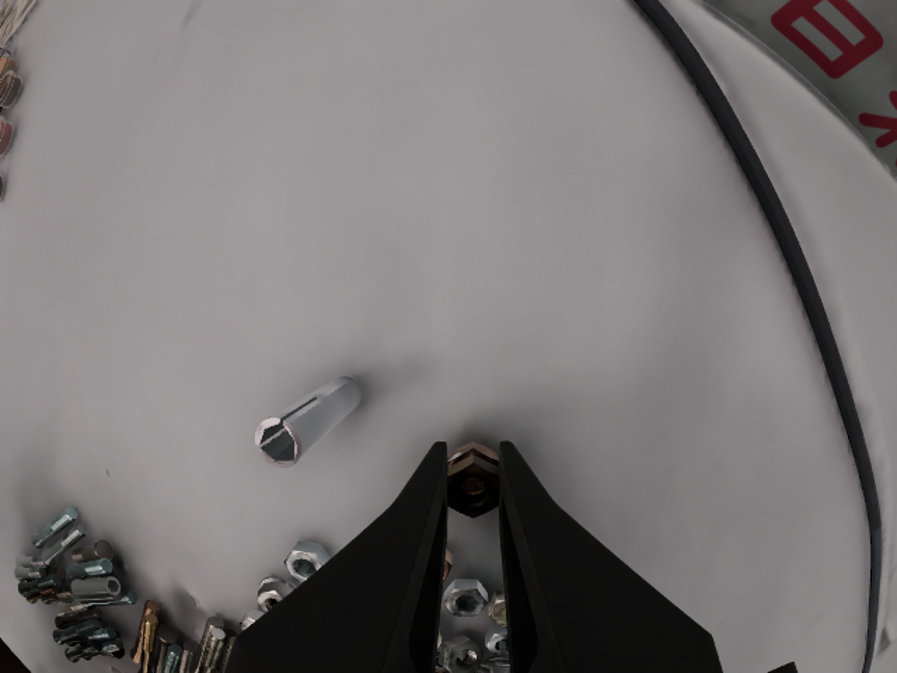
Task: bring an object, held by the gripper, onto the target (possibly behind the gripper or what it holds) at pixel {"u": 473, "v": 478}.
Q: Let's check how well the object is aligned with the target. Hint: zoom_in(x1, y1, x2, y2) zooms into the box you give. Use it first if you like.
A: zoom_in(380, 420, 530, 570)
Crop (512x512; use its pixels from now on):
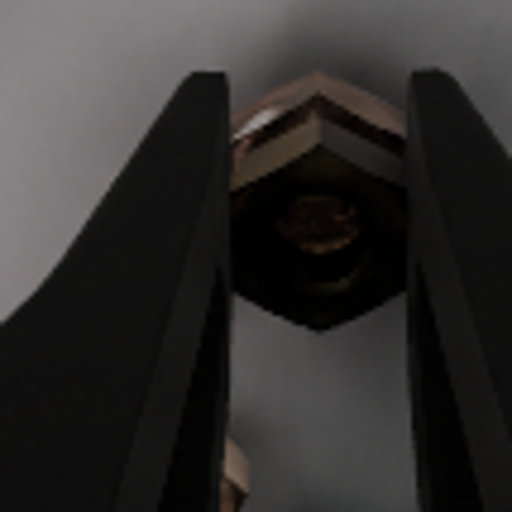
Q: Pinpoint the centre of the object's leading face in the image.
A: (319, 207)
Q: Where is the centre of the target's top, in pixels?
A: (319, 196)
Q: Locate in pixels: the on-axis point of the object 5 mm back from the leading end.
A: (319, 233)
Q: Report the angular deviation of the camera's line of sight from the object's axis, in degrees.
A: 25
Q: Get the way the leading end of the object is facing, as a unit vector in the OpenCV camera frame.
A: [0.05, -0.08, 1.00]
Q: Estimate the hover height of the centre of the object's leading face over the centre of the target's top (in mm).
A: 1.3
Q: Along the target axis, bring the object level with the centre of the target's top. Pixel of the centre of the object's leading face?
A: (318, 201)
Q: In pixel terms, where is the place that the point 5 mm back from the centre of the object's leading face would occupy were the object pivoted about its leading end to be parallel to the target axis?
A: (319, 233)
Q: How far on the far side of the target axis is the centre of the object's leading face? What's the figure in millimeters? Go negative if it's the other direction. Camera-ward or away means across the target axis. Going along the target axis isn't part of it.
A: +0.4
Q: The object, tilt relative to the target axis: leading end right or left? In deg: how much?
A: 0°
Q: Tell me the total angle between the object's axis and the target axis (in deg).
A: 0
